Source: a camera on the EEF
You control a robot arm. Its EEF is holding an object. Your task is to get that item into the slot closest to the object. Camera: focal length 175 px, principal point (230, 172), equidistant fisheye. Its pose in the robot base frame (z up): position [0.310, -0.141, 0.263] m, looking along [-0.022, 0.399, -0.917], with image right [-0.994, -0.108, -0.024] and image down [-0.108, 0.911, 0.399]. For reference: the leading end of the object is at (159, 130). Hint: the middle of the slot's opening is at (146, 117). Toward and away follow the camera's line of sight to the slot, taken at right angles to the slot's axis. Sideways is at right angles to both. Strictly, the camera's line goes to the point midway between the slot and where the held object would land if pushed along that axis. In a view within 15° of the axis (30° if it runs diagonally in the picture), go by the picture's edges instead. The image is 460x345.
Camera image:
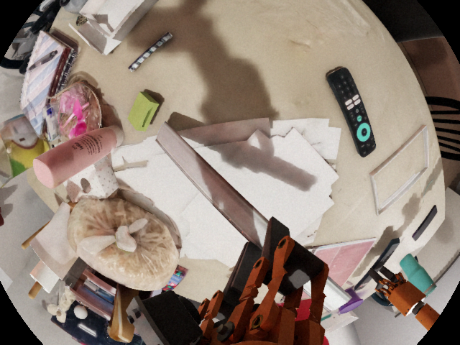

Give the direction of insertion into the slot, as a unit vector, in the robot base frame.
[0.76, -0.39, -0.52]
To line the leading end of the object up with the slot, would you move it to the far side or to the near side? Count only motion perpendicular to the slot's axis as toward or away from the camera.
near side
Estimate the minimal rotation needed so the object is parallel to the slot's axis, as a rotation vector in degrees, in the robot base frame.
[-1, -1, 0]
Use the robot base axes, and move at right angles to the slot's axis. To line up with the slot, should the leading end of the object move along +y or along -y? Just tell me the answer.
-y
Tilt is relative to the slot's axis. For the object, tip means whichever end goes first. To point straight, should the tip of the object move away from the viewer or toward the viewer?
toward
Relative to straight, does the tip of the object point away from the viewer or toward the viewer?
away
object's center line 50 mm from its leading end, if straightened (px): (180, 152)
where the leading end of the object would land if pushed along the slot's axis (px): (150, 120)
